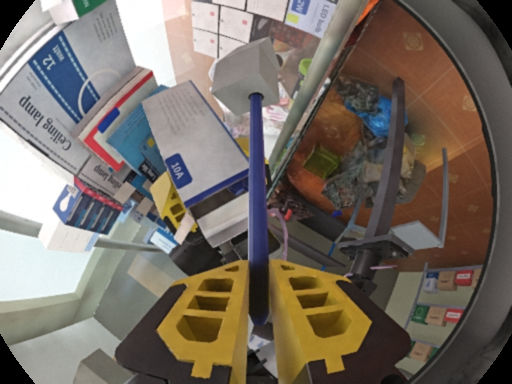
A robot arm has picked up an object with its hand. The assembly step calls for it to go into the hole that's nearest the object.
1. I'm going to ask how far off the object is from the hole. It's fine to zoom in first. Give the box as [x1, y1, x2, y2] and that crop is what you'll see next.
[220, 60, 320, 160]
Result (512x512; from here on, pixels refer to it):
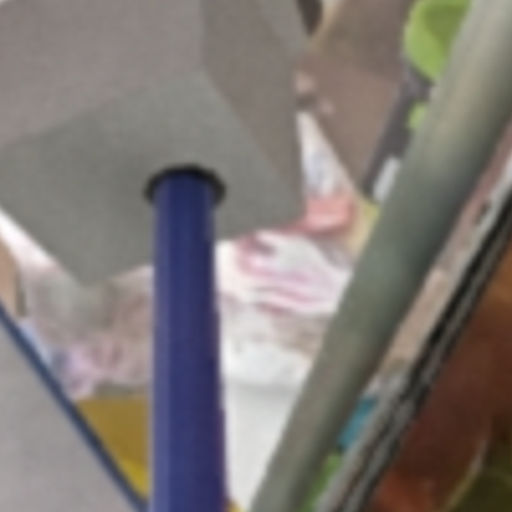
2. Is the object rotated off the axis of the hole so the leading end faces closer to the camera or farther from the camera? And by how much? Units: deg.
6° farther
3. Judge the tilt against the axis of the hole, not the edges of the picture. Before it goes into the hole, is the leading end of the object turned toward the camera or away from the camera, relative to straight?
away
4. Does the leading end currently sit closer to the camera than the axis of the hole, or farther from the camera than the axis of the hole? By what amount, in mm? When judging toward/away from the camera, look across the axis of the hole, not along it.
0 mm
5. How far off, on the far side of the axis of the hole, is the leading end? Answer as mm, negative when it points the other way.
0
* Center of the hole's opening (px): [185, 191]
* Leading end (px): [183, 194]
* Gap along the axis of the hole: 1 mm
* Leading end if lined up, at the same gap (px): [185, 196]
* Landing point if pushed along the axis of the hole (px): [183, 190]
